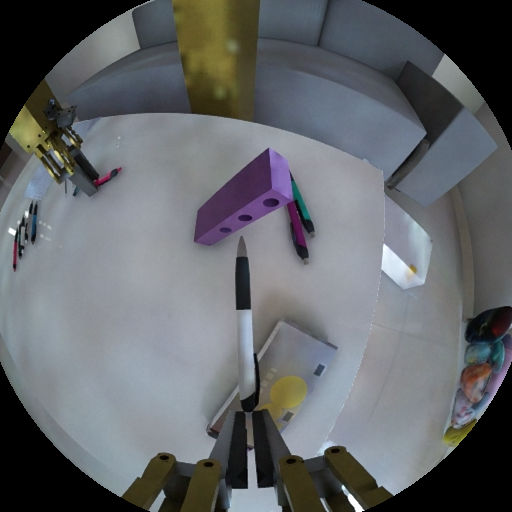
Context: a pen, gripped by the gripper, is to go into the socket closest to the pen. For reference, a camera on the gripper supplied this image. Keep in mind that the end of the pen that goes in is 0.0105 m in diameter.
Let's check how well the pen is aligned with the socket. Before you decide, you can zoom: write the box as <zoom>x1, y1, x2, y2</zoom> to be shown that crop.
<zoom>220, 190, 330, 300</zoom>
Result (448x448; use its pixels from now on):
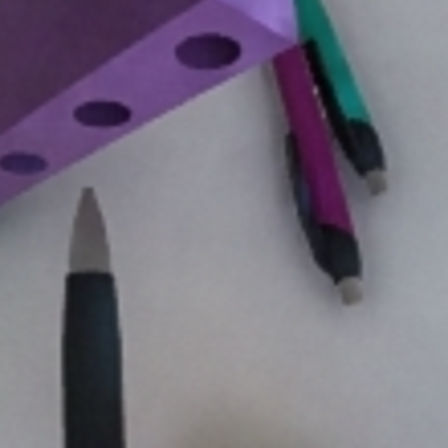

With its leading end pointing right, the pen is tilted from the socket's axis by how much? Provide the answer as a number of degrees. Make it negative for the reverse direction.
-2

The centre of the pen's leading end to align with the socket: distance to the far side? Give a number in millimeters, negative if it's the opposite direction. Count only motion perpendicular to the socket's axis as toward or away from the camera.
5.0

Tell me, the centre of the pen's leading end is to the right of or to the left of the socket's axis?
Left

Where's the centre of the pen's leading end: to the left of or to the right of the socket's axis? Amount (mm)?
2.5 mm left

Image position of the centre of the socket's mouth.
(102, 114)

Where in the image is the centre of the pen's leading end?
(88, 188)

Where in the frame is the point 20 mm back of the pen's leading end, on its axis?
(90, 291)

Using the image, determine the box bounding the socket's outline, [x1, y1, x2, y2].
[73, 100, 131, 128]

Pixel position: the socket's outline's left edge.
(72, 114)

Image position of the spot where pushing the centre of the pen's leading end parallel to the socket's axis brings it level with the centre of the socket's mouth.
(90, 102)

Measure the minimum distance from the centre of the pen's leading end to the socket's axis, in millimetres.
5.6
